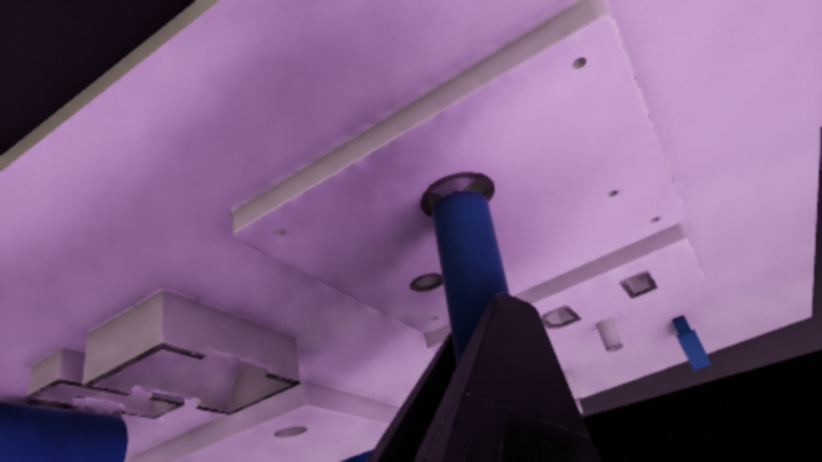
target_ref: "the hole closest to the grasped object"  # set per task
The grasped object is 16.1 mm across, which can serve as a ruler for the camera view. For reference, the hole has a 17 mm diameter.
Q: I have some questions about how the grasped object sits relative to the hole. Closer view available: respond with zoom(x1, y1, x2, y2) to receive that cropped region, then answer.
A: zoom(330, 140, 570, 380)
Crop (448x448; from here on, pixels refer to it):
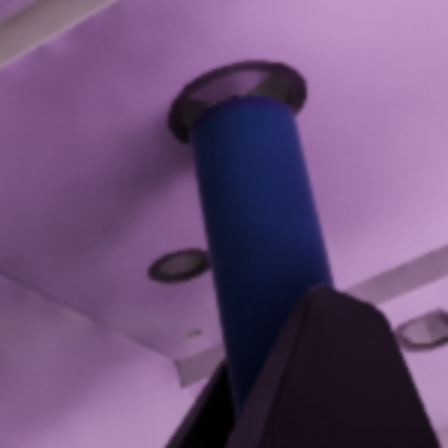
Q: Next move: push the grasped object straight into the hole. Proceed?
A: Not yet. Tilt the grasped object's rear end 5° to the right, pivoting on its leading end. Move the grasped object 0.18 cm away from the viewer. Then slide it straight in.
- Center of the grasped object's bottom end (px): (241, 125)
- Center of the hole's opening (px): (236, 106)
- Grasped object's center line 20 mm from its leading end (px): (264, 241)
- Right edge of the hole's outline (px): (291, 90)
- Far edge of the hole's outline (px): (245, 136)
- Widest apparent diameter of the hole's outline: 112 px
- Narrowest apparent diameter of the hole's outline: 62 px
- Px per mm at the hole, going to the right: 6.6
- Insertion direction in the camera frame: [-0.20, -0.82, 0.54]
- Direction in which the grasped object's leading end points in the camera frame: [-0.11, -0.83, 0.54]
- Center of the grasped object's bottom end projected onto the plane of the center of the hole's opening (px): (234, 100)
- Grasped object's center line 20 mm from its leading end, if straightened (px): (277, 238)
